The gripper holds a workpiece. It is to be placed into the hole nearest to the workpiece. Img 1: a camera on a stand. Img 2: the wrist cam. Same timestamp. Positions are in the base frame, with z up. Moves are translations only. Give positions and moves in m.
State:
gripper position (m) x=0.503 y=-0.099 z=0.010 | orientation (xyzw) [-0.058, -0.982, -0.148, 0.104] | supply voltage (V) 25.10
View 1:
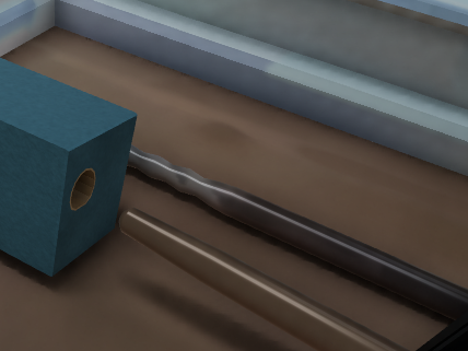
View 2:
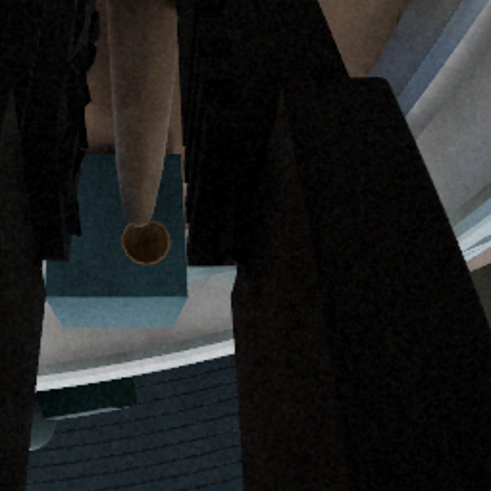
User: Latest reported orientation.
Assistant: [-0.058, -0.982, -0.148, 0.104]
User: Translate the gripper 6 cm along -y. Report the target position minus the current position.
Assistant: x=0.000 y=-0.060 z=0.000
